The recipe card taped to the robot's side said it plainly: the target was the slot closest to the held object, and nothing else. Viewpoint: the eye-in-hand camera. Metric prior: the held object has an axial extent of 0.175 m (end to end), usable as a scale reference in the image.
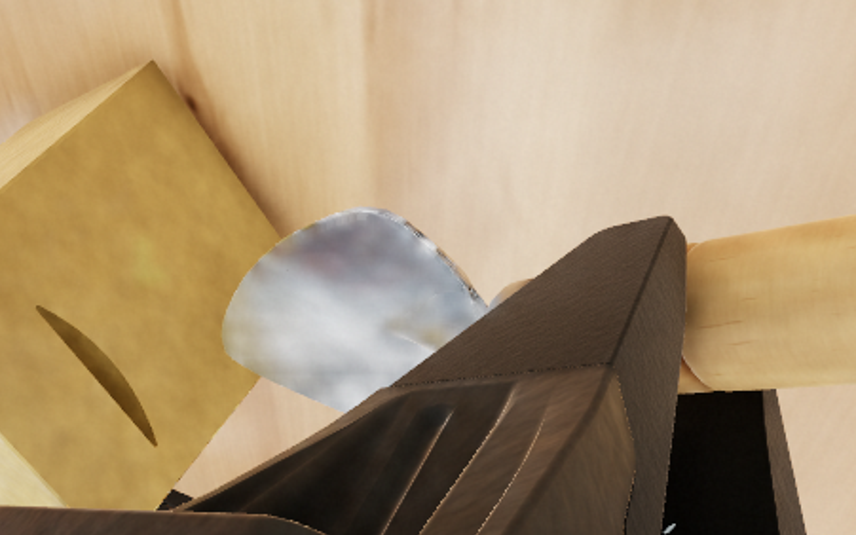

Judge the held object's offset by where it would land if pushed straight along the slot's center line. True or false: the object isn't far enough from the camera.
False

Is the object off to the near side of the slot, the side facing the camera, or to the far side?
far
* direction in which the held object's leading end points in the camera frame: [-0.62, 0.08, 0.78]
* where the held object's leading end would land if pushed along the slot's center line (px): [134, 366]
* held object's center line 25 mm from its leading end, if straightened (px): [316, 339]
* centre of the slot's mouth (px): [105, 371]

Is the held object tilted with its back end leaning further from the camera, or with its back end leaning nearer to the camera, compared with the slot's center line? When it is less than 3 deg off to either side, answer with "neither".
nearer
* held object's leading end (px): [228, 352]
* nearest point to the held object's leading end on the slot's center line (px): [197, 358]

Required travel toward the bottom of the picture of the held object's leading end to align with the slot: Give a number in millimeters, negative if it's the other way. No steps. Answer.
0

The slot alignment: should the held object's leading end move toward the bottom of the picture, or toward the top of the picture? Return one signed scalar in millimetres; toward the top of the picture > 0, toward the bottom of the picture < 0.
0

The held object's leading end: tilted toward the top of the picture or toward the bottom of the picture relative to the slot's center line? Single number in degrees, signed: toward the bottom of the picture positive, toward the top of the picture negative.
-1
